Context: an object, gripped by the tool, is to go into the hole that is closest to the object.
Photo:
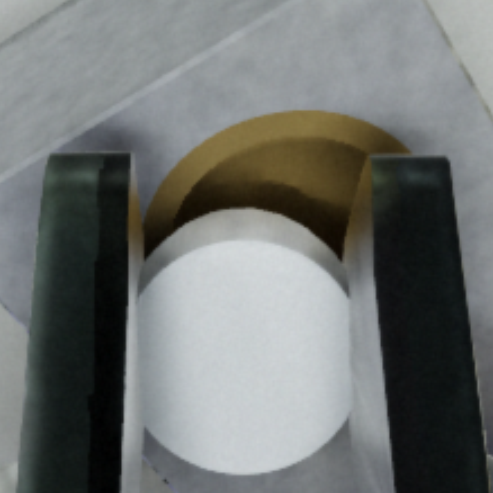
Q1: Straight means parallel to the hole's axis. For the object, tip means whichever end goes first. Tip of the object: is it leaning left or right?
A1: Right.
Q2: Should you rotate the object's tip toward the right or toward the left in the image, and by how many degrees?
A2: Toward the left, 2°
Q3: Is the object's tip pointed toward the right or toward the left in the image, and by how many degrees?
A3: Toward the right, 2°
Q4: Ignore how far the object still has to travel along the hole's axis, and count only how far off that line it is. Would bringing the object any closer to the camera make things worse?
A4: No
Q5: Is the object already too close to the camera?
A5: No
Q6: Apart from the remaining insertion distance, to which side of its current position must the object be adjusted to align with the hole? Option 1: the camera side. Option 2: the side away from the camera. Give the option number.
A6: 1
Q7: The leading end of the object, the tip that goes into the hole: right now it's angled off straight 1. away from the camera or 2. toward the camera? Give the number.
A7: 1
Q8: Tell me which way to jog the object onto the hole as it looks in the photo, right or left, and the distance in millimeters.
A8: Right, 6.3 millimeters
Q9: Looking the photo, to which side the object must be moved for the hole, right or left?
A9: Right
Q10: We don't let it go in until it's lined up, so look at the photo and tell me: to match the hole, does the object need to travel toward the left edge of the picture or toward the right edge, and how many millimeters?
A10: Toward the right edge, 6.3 mm
